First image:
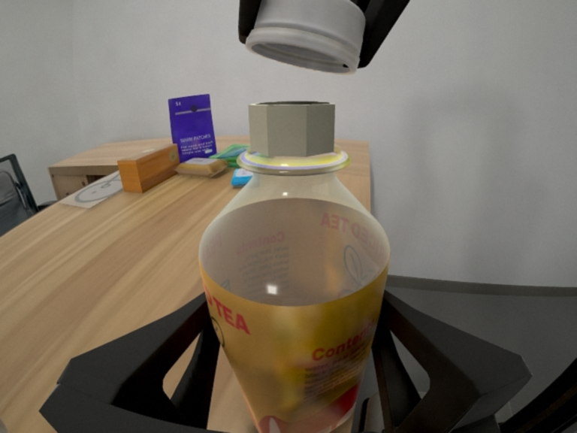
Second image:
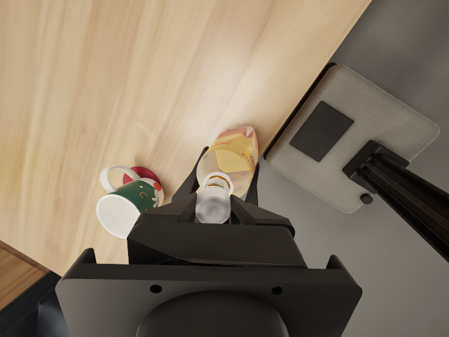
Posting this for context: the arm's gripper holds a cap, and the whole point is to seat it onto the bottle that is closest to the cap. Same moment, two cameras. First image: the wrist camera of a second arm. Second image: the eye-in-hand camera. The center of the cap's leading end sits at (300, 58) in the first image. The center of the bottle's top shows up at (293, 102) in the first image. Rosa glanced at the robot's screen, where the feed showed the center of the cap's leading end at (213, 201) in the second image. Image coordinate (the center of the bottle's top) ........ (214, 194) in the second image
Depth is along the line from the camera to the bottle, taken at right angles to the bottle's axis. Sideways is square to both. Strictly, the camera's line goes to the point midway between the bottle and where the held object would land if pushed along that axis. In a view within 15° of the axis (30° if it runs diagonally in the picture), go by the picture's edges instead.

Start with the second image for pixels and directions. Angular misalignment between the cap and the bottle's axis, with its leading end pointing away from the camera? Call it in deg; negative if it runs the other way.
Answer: 7
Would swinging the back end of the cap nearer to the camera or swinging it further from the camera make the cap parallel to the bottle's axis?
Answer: Further
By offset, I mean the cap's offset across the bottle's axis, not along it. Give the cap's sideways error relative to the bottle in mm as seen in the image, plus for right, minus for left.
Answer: +2 mm
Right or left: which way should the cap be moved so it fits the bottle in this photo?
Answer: left
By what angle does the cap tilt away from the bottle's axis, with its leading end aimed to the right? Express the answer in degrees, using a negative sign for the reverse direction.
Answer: -13
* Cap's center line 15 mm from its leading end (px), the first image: (313, 10)
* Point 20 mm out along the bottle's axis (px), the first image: (291, 31)
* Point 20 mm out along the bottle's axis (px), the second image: (208, 205)
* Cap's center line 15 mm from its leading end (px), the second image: (213, 211)
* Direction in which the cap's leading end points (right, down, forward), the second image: [-0.06, -0.36, 0.93]
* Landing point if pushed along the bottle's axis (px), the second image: (216, 194)
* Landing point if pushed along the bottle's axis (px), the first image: (301, 102)
